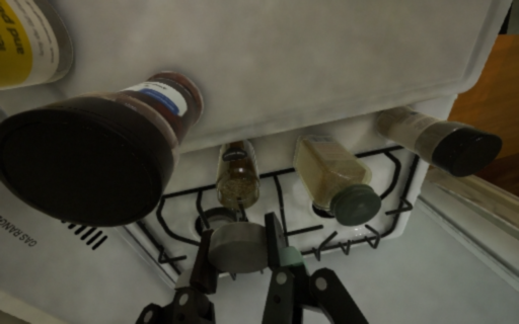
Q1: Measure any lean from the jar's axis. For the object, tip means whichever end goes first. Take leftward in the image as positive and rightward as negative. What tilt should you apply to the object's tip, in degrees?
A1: 5°
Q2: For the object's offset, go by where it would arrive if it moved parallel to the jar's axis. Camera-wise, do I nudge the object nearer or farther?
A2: nearer
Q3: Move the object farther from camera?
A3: No
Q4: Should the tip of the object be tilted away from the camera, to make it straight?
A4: Yes
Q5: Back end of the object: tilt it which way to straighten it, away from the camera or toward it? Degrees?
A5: Toward the camera, 5°
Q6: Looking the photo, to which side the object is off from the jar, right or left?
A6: Right
